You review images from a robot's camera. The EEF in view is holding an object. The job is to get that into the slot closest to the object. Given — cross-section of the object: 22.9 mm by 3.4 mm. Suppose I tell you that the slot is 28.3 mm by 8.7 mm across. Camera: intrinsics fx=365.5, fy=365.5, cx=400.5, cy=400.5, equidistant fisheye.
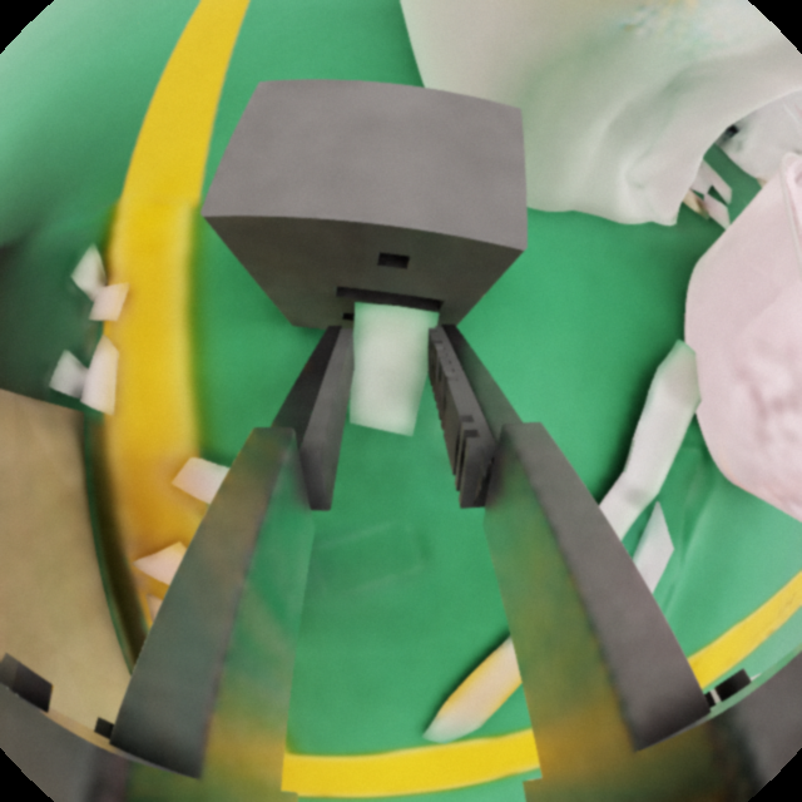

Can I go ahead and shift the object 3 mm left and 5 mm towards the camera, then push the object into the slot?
Not yet. Swing the object's tail end 12° towards the camera, pivoting on its leading end. Twist it 7° clockwise, as seen from its tail end. Then make that move, and slide it straight in.
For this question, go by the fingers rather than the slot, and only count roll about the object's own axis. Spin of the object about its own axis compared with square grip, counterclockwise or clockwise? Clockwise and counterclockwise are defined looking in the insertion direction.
counterclockwise
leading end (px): (397, 306)
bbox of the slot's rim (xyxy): [332, 286, 443, 309]
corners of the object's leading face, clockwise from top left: (355, 300), (439, 311), (439, 313), (357, 302)
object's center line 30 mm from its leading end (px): (382, 414)
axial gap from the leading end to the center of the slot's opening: 0 mm
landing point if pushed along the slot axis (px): (397, 305)
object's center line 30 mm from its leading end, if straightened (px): (383, 416)
